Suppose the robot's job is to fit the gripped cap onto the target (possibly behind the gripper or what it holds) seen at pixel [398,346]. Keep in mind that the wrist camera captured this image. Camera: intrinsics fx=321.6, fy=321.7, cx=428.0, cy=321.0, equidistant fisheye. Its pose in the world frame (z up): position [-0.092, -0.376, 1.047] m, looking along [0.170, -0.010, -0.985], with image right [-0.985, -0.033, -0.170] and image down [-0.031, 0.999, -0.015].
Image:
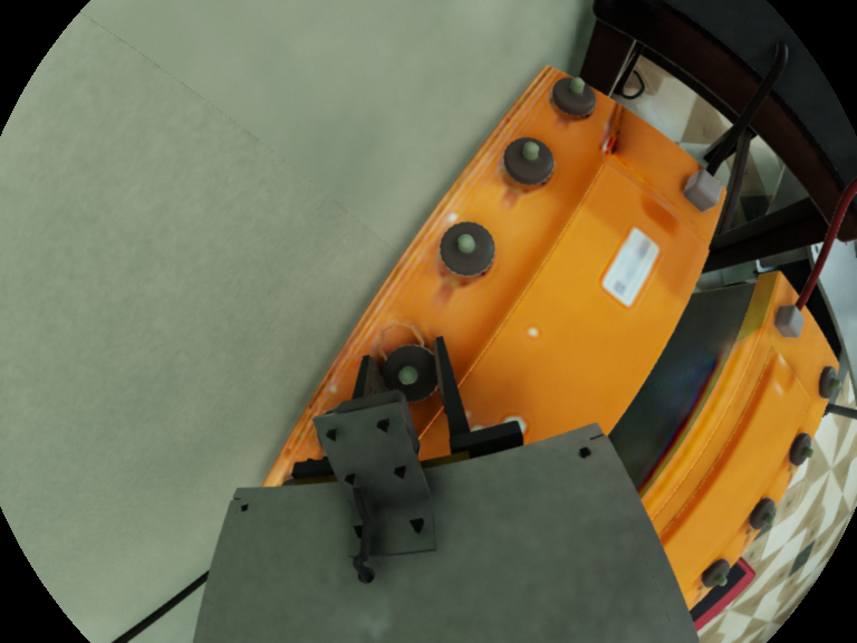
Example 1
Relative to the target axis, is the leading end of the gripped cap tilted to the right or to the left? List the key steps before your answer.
Leading end at [412, 372]
20 mm back along its center line: [407, 375]
If it were straight, that would be at [405, 377]
The difference has a component of 2.3 px to the right
At about 1.72 px/mm, that's 2.3 / 1.72 = 1.3 mm
Its rear end leans asin(1.3 / 20) = 4° that way, so its leading end points to the left
Final answer: left
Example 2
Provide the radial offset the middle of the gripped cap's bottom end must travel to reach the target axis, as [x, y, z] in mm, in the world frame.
[10.4, -15.9, 0.0]
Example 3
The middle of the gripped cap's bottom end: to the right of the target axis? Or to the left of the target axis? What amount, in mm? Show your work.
Leading end at [412, 372], target at [398, 346]
Gap along the axis ≈ 3.7 mm
Pushed straight on, it lands at [414, 372]
Its miss has a component of 15.0 px to the right
Scale that way ≈ 1.52 px/mm
Offset = 15.0 / 1.52 = 9.9 mm
Final answer: right, 9.9 mm
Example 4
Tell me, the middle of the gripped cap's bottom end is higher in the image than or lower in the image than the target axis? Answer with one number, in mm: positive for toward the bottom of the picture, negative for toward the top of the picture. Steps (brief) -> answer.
Leading end at [412, 372], target at [398, 346]
Gap along the axis ≈ 3.7 mm
Pushed straight on, it lands at [414, 372]
Its miss has a component of 25.3 px toward the bottom of the picture
Scale that way ≈ 1.56 px/mm
Offset = 25.3 / 1.56 = 16.2 mm
Final answer: +16.2
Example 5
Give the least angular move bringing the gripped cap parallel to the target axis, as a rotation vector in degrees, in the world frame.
[-3, 4, 0]
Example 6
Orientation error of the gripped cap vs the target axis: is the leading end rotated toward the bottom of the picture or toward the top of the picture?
down
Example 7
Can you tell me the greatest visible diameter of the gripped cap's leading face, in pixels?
57 px
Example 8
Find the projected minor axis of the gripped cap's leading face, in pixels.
56 px
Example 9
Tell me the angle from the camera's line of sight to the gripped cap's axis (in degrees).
10 degrees
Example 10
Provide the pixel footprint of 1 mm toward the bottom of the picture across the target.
1.6
